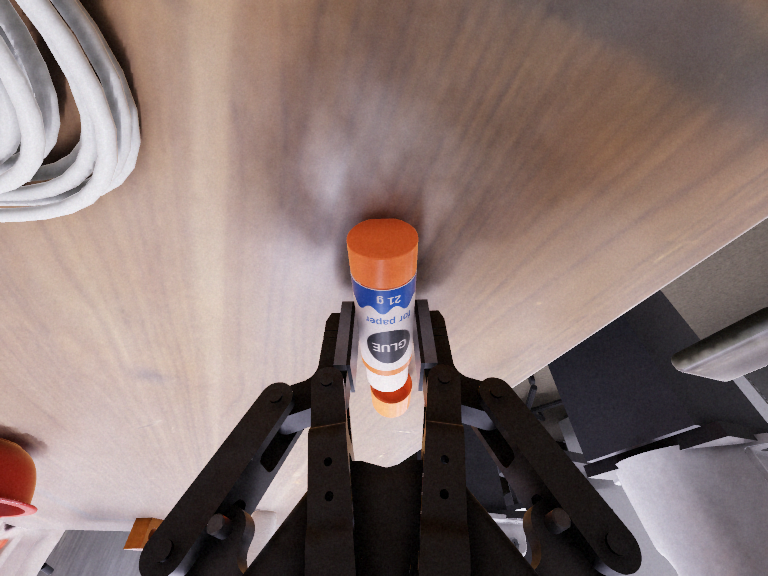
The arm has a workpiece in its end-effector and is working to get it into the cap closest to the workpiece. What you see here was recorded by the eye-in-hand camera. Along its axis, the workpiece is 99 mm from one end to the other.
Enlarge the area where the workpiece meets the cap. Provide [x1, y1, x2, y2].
[310, 270, 500, 460]
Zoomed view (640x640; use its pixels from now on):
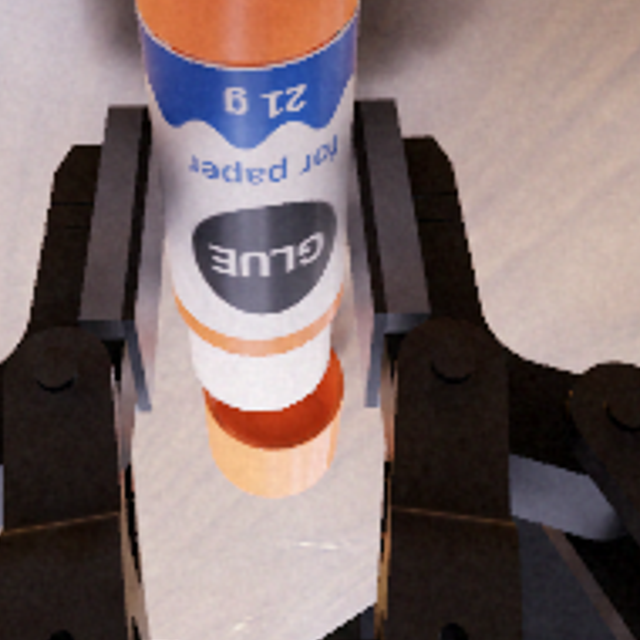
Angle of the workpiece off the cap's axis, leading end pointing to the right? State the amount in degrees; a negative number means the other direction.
1
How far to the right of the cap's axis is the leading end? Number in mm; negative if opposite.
-2
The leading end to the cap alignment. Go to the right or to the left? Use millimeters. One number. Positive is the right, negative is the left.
2
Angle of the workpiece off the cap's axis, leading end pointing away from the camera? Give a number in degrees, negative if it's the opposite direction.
-3
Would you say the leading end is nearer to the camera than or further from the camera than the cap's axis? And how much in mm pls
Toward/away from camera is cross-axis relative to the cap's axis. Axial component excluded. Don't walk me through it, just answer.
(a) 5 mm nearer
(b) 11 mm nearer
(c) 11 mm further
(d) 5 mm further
a
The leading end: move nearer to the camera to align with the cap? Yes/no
no
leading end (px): (260, 347)
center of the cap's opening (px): (273, 381)
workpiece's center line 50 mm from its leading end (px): (253, 164)
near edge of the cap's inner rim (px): (273, 444)
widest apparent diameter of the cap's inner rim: 129 px
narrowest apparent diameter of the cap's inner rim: 118 px
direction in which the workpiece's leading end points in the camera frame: [0.03, 0.72, 0.69]
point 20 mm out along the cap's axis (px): (273, 330)
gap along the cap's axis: 22 mm
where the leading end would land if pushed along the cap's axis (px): (261, 403)
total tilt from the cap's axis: 3°
